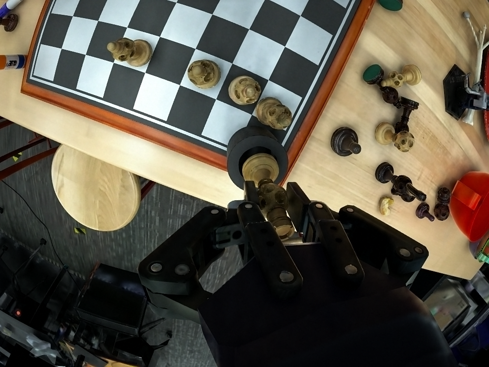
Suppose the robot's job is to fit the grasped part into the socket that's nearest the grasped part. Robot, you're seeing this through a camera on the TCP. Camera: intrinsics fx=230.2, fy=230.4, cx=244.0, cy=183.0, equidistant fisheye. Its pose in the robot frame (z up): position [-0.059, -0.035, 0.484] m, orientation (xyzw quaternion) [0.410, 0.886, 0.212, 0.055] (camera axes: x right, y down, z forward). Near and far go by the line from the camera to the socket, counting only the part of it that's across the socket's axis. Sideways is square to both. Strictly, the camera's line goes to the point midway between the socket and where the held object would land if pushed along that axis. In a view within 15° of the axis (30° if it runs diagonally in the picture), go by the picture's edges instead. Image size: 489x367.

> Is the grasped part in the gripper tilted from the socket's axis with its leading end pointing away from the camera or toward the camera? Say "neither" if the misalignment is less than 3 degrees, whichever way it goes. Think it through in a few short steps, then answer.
If it were straight, the grasped part would be seen about 23° from end-on
It's seen about 35° from end-on
Its back end leans 35 - 23 = 12° away from the camera, so its leading end points toward the camera
Final answer: toward

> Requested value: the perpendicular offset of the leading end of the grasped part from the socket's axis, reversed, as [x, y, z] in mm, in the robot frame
[0.3, -0.4, 0.0]

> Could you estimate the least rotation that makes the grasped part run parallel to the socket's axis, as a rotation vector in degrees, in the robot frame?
[11, -6, 0]

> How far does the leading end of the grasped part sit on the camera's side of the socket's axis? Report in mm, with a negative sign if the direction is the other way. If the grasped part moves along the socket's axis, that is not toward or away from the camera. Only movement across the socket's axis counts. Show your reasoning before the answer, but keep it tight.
Leading end at [259, 167], socket at [258, 165]
Gap along the axis ≈ 6.1 mm
Pushed straight in, it lands at [258, 165]
Its miss has a component of 0.2 px away from the camera
Scale that way ≈ 1.04 px/mm
Offset = 0.2 / 1.04 = 0.2 mm
Final answer: -0.2

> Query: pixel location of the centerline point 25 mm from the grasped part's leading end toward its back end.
[266, 185]

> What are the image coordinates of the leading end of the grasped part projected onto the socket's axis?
[259, 167]

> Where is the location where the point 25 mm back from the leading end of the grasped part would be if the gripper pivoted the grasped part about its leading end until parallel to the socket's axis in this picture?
[264, 179]

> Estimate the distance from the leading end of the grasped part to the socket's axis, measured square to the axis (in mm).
0.5
